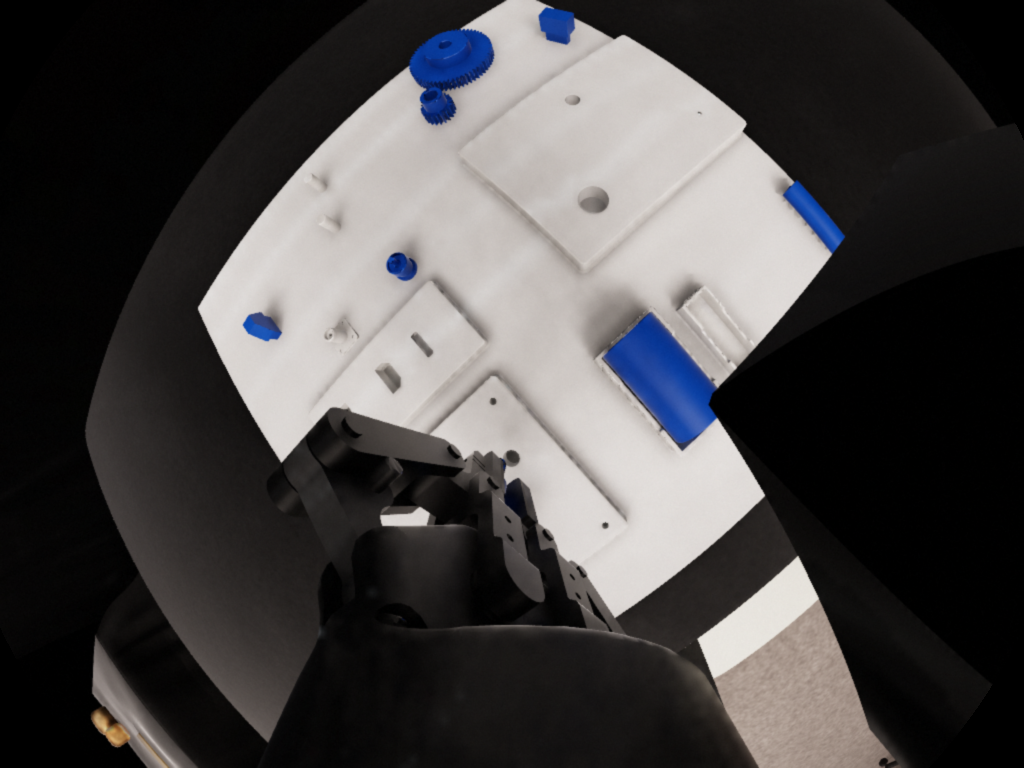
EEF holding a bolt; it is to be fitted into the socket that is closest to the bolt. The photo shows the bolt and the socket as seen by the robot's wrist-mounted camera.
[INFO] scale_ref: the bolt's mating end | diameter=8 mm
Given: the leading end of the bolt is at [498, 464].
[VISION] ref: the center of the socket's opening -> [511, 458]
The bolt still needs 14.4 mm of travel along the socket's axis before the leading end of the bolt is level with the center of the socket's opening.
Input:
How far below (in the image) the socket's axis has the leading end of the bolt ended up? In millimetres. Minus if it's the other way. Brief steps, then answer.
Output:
Leading end at [498, 464], socket at [511, 458]
Gap along the axis ≈ 14.4 mm
Pushed straight in, it lands at [503, 458]
Its miss has a component of 0.3 px toward the bottom of the picture
Scale that way ≈ 1.83 px/mm
Offset = 0.3 / 1.83 = 0.2 mm
So: 0.2
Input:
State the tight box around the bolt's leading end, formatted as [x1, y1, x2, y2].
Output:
[490, 456, 506, 471]
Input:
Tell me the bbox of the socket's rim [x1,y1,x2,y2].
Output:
[503, 450, 519, 466]
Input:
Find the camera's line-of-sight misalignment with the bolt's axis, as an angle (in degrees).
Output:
28°
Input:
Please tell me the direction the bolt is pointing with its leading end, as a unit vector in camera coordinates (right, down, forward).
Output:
[0.08, -0.26, 0.96]
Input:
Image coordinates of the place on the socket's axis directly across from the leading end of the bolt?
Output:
[506, 464]
